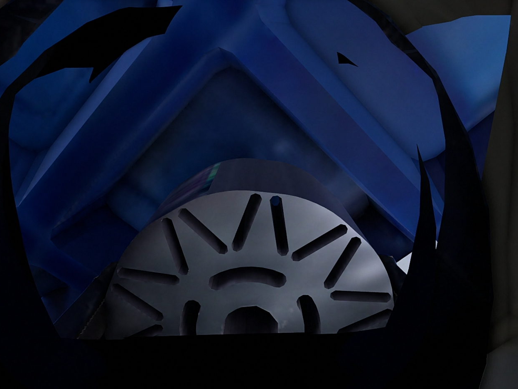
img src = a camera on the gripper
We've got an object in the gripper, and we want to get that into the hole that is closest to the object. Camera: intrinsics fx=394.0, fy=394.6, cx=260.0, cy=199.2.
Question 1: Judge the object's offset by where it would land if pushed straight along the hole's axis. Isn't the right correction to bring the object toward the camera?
No

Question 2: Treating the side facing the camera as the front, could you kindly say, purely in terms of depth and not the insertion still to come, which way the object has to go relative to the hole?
Toward the back

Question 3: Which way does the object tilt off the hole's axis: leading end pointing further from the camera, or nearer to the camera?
Further

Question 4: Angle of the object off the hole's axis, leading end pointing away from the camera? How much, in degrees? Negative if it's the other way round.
11

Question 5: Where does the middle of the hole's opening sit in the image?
(234, 241)

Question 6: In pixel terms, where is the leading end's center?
(252, 262)

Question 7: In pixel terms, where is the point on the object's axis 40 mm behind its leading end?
(250, 329)

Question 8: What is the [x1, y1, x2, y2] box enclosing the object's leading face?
[146, 158, 356, 351]

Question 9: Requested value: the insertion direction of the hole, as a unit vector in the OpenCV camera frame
[-0.01, -0.46, 0.89]

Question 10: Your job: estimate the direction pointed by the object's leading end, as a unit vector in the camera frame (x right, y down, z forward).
[-0.01, -0.28, 0.96]

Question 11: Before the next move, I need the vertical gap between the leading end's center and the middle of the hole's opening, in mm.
14.2 mm

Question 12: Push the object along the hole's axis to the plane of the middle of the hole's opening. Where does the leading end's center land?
(252, 240)
